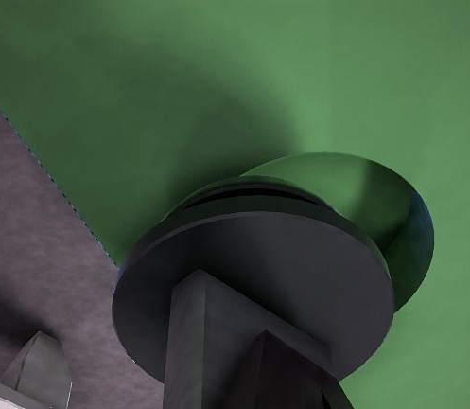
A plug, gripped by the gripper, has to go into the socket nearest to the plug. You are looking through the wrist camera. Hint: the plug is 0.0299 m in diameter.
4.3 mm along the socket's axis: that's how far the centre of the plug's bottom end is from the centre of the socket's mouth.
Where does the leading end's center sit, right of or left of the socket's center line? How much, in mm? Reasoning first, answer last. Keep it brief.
Leading end at (252, 244), socket at (312, 258)
Gap along the axis ≈ 4.3 mm
Pushed straight in, it lands at (250, 223)
Its miss has a component of 57.0 px left
Scale that way ≈ 7.87 px/mm
Offset = 57.0 / 7.87 = 7.2 mm
Answer: 7.2 mm left
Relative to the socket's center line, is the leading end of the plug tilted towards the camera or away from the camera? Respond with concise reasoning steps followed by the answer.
If it were straight, the plug would be seen about 38° from end-on
It's seen about 43° from end-on
Its rear end leans 43 - 38 = 5° away from the camera, so its leading end points towards the camera
Answer: towards
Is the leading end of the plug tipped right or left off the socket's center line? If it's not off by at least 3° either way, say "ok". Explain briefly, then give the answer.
Leading end at (252, 244)
10 mm back along its center line: (254, 307)
If it were straight, that would be at (257, 302)
The difference has a component of 3.4 px left
At about 9.24 px/mm, that's 3.4 / 9.24 = 0.4 mm
Its rear end leans asin(0.4 / 10) = 2° that way, so its leading end points right
Answer: ok
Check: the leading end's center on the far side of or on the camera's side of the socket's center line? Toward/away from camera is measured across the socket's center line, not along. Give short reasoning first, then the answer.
Leading end at (252, 244), socket at (312, 258)
Gap along the axis ≈ 4.3 mm
Pushed straight in, it lands at (250, 223)
Its miss has a component of 43.0 px towards the camera
Scale that way ≈ 6.19 px/mm
Offset = 43.0 / 6.19 = 6.9 mm
Answer: camera's side
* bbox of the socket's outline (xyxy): [189, 152, 434, 344]
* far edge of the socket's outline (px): (322, 343)
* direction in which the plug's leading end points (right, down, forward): [-0.06, -0.64, 0.77]
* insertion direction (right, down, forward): [-0.09, -0.57, 0.81]
